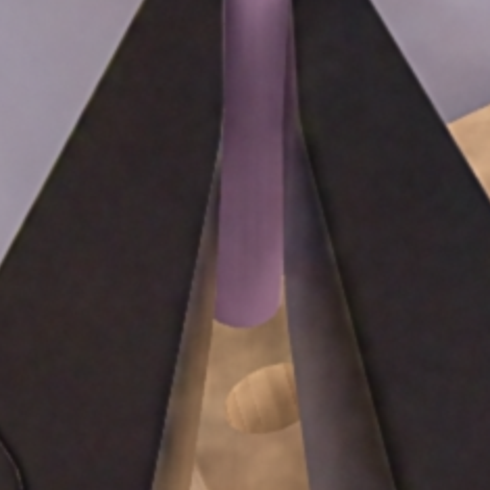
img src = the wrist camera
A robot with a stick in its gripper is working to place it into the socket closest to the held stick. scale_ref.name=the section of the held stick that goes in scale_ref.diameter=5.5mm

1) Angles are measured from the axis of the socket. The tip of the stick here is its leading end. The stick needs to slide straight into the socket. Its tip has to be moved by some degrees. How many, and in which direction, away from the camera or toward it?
12 degrees, toward the camera.
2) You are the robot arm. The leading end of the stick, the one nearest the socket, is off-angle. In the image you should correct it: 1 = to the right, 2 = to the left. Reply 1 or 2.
1
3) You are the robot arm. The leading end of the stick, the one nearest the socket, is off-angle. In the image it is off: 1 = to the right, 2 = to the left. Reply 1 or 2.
2
